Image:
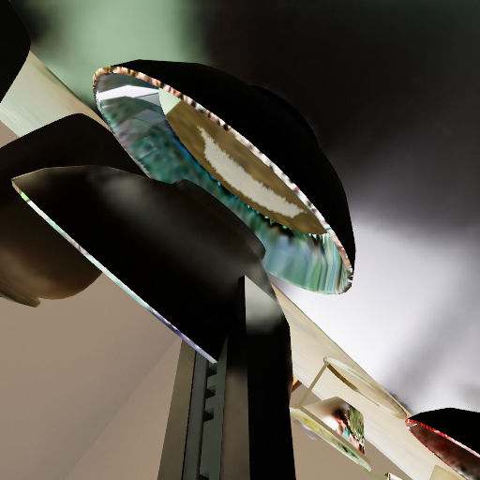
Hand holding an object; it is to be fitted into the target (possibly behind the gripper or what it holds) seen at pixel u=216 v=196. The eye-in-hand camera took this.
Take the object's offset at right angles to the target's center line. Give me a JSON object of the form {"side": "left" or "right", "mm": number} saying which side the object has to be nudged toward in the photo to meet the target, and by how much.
{"side": "left", "mm": 5}
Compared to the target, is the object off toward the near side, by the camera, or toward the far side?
Toward the near side, 4 mm.
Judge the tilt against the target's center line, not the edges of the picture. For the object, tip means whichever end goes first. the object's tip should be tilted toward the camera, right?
no
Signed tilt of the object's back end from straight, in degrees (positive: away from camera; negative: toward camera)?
+4°
